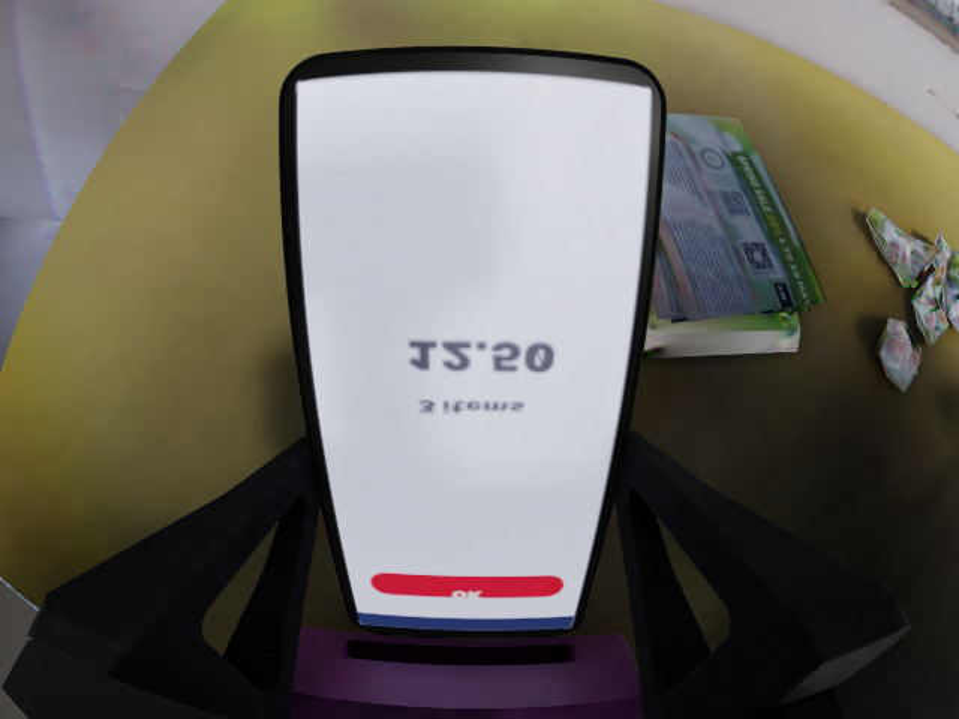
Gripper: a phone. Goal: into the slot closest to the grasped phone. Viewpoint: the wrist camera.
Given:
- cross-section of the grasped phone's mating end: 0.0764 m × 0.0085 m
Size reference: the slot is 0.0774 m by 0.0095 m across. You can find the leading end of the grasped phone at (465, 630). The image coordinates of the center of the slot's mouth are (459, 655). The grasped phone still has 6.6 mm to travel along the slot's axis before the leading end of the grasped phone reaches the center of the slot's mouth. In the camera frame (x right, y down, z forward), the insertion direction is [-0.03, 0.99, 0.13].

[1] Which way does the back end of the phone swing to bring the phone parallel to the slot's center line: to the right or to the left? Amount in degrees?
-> right, 1°
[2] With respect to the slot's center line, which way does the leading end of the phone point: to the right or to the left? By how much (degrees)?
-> right, 1°
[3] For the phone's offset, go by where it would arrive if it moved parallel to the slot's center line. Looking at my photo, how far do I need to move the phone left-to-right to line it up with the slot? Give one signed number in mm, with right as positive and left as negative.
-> -1.8 mm
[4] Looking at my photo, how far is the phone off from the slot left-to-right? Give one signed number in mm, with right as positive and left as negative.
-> +1.8 mm
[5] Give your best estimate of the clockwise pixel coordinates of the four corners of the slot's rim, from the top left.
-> (346, 639), (573, 643), (579, 661), (340, 656)
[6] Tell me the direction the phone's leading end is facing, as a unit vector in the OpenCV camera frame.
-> [-0.02, 0.92, 0.38]
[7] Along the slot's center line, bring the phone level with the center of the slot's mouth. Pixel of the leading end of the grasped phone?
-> (465, 644)
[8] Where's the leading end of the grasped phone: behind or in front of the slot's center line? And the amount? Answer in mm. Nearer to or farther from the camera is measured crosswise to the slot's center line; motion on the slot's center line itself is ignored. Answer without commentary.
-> behind, 5.9 mm
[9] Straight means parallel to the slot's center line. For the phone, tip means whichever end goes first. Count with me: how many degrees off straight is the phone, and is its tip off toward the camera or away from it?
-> 15 degrees, away from the camera.
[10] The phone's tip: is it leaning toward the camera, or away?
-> away
